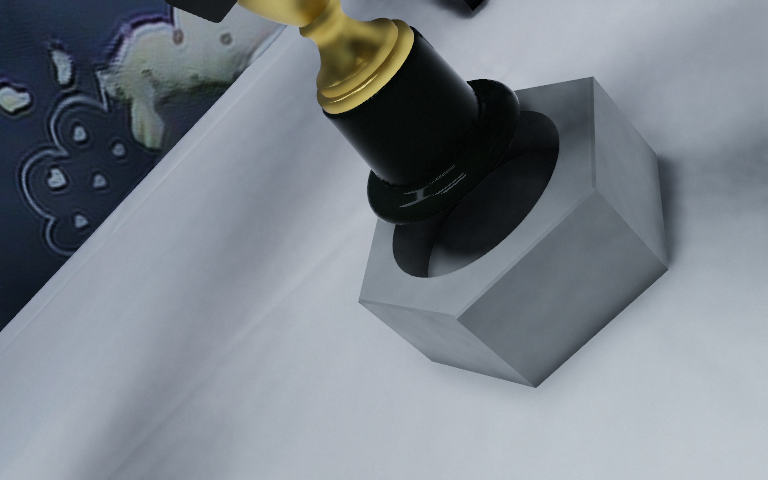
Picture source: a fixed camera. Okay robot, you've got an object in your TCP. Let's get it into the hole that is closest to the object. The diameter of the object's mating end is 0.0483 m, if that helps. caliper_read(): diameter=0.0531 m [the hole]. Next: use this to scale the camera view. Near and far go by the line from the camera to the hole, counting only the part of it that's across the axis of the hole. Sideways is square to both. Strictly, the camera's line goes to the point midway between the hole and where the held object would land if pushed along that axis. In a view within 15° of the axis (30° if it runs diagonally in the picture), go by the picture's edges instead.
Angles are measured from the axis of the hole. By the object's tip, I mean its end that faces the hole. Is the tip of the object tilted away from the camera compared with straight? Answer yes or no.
yes
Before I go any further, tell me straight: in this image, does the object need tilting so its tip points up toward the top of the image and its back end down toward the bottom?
Yes
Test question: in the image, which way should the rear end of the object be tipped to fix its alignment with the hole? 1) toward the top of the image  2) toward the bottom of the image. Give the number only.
2
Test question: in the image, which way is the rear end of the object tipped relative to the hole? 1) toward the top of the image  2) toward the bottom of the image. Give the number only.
1
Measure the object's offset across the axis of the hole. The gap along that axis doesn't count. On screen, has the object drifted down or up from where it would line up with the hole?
Up
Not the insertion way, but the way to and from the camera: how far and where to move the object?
13.5 mm closer to the camera
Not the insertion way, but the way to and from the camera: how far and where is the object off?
13.5 mm too far from the camera
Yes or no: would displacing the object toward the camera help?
Yes
